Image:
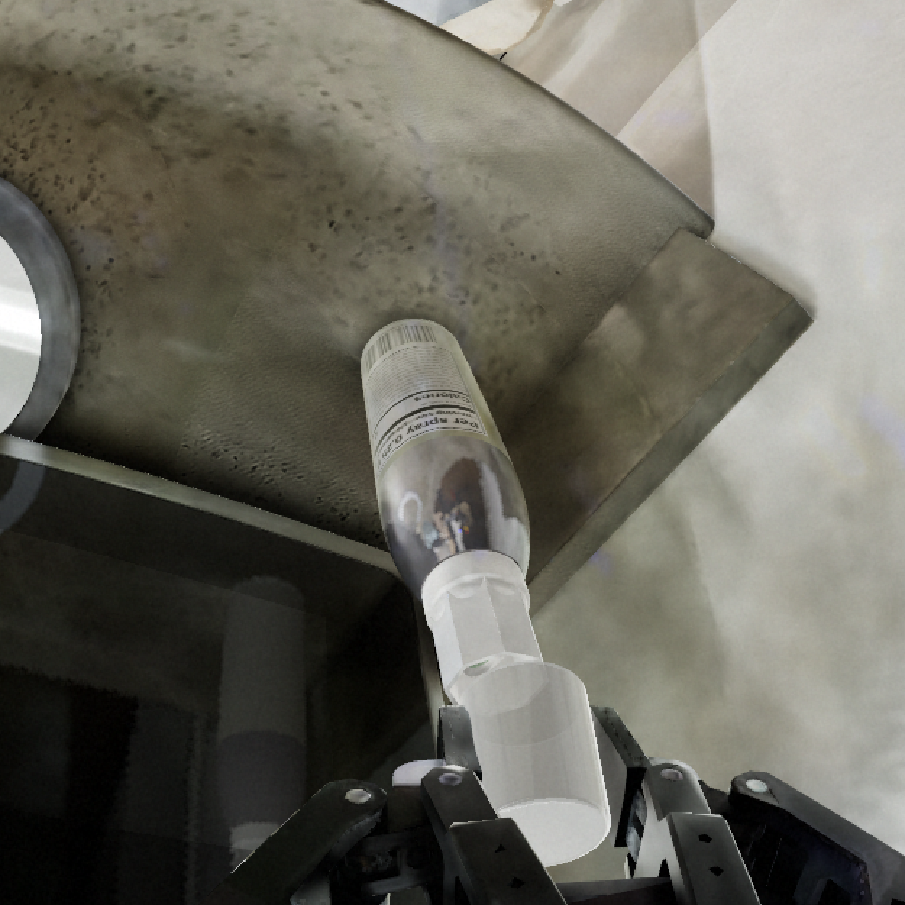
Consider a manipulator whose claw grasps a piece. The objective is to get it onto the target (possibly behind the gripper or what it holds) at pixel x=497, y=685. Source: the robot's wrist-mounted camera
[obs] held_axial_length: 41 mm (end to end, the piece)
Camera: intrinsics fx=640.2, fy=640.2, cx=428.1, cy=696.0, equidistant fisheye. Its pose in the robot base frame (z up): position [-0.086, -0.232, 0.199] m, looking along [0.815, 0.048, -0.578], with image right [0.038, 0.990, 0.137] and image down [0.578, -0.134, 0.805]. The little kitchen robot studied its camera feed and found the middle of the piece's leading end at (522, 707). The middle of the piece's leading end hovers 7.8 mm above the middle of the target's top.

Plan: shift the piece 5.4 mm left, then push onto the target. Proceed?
No. Swing the piece's back end 5° right and 8° away from the camera, pivoting on its leading end. Then make that move, and guide it straight on.
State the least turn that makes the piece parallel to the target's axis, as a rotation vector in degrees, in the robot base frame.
[-6, 7, 0]
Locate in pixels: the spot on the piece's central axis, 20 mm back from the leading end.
(532, 766)
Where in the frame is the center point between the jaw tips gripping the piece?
(523, 739)
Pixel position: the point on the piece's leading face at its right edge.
(586, 694)
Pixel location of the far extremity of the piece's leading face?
(531, 746)
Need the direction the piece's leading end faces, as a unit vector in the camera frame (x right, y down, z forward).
[-0.02, -0.74, 0.67]
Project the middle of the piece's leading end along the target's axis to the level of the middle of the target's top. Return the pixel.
(516, 684)
